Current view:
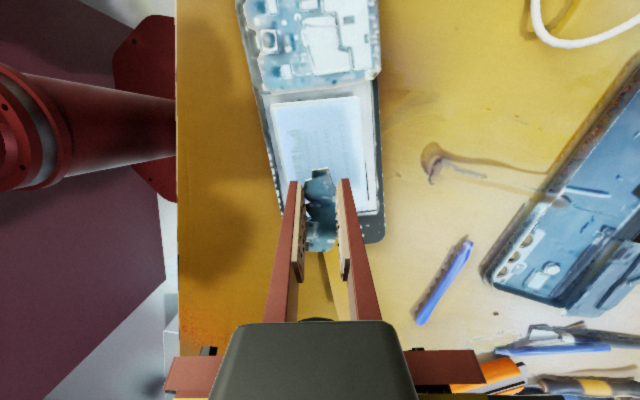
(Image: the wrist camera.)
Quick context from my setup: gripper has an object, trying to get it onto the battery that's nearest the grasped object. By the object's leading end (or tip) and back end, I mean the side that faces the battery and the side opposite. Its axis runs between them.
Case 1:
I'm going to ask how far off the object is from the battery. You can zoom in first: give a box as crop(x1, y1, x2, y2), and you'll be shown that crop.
crop(190, 20, 480, 310)
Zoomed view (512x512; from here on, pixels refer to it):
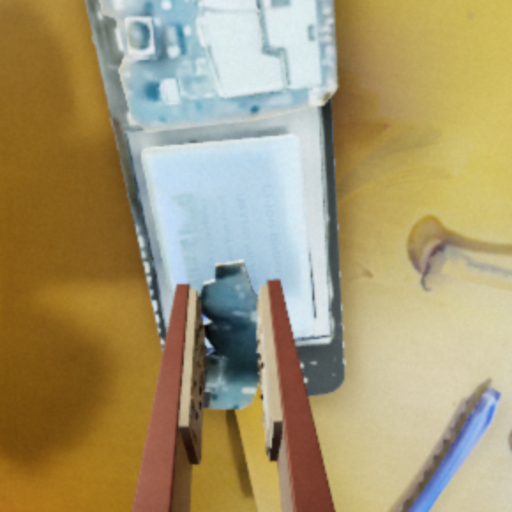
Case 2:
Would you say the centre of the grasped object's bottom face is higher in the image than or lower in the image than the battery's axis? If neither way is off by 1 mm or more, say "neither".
Lower
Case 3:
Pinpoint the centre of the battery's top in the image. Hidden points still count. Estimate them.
(234, 250)
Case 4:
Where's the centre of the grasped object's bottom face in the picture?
(234, 338)
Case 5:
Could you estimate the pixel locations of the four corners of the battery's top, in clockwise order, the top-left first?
(138, 149), (300, 122), (316, 336), (181, 354)
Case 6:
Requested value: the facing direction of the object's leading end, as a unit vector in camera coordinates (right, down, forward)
[0.01, -0.35, 0.94]
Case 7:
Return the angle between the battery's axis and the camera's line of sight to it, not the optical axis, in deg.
9°
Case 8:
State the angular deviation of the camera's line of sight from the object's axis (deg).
24°
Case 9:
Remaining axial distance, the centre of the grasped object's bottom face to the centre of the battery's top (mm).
Unclear from nearly end-on: about 18 to 33 mm. A look from the side would help.
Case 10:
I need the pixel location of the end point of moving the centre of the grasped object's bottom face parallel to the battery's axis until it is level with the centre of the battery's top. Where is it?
(234, 309)
